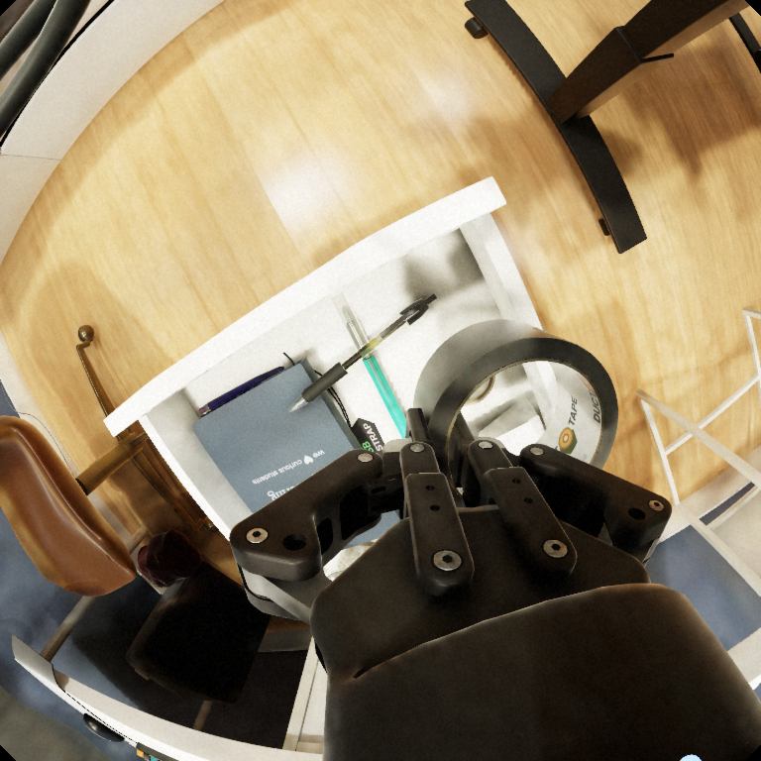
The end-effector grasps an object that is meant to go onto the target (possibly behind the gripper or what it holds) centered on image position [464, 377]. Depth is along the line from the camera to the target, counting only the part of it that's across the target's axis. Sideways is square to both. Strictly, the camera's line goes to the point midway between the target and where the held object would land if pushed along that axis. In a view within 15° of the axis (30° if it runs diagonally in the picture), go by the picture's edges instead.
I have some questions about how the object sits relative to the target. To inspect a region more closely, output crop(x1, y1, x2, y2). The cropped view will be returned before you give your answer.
crop(370, 290, 590, 510)
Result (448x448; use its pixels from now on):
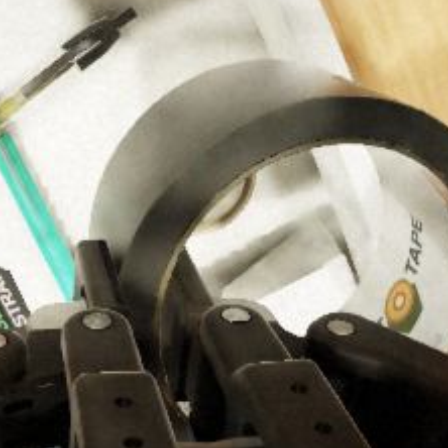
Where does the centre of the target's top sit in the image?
[193, 177]
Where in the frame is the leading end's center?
[260, 231]
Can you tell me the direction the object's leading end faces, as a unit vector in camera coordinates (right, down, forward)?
[-0.02, -0.31, 0.95]
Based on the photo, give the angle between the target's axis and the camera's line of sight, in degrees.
21
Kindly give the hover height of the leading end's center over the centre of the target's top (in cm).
7.15
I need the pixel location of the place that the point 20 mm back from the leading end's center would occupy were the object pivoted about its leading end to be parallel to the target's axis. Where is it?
[276, 262]
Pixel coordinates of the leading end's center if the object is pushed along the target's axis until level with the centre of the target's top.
[219, 153]
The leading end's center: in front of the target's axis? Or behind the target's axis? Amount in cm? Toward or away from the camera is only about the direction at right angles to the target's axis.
0.39 cm in front
